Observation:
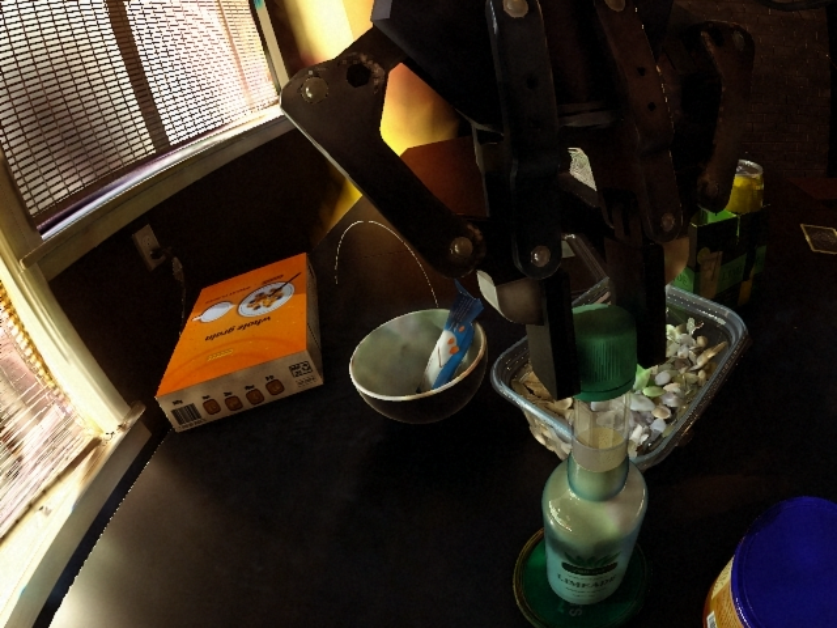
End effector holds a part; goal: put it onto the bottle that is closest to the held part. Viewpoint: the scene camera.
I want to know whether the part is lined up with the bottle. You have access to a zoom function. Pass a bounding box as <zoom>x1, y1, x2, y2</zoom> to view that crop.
<zoom>510, 280, 660, 430</zoom>
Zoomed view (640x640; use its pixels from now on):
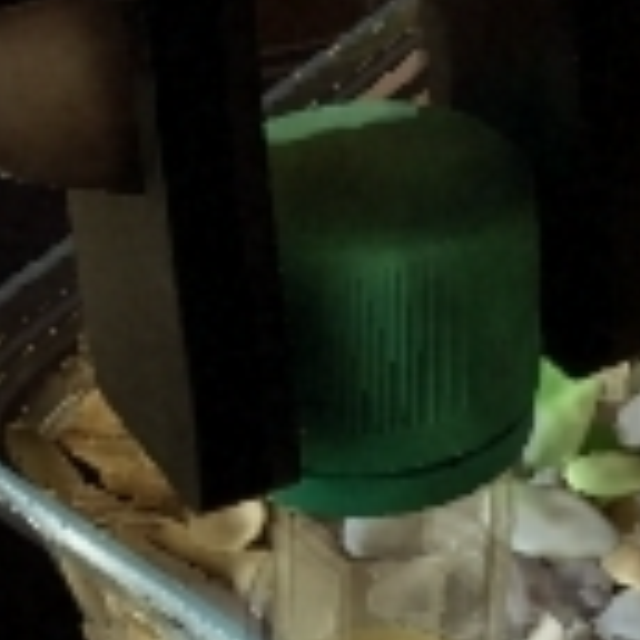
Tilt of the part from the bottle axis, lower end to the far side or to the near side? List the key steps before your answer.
If it were straight, the part would be seen about 46° from end-on
It's seen about 56° from end-on
Its tail end leans 56 - 46 = 10° to the far side, so its lower end points to the near side
=> Near side
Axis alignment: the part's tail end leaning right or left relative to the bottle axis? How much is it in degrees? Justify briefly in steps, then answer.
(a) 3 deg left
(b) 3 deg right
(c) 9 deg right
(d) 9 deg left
Lower end at (373, 420)
20 mm back along its center line: (360, 182)
If it were straight, that would be at (373, 208)
The difference has a component of 14.0 px left
At about 14.06 px/mm, that's 14.0 / 14.06 = 1.0 mm
Its tail end leans asin(1.0 / 20) = 3° that way, so its lower end points right
=> a
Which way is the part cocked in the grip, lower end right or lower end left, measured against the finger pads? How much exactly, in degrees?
0 deg
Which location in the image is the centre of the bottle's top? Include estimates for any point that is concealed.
(393, 483)
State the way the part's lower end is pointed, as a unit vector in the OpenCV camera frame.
[0.24, 0.90, 0.37]
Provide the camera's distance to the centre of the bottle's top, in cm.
14.8 cm
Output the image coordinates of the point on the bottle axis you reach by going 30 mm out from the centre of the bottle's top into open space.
(397, 171)
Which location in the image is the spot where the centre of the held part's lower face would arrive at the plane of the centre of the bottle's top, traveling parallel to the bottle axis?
(372, 488)
